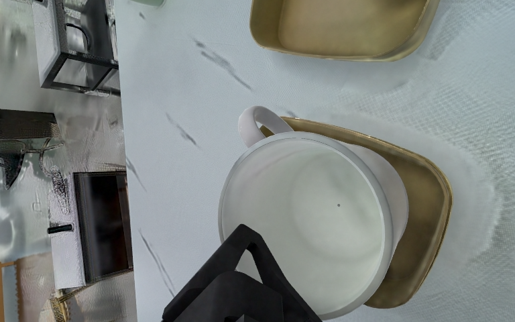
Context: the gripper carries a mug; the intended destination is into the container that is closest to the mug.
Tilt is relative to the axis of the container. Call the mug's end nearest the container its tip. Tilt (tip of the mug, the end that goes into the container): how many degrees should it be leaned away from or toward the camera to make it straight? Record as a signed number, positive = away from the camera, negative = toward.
-12°
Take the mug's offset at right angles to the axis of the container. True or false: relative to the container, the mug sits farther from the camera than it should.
False
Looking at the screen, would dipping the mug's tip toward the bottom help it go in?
Yes
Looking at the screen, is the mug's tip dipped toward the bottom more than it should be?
No
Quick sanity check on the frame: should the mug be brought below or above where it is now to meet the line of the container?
Above
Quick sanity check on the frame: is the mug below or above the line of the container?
Below
